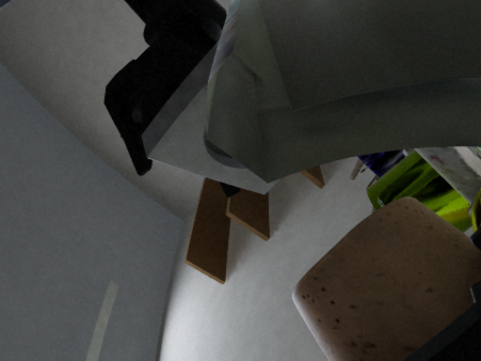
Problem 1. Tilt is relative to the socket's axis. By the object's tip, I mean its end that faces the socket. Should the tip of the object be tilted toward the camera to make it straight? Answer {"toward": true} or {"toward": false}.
{"toward": false}

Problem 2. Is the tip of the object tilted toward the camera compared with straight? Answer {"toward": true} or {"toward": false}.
{"toward": true}

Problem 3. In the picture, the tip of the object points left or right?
left

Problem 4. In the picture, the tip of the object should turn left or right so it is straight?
right

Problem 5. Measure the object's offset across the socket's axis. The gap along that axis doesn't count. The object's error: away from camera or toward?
Toward the camera.
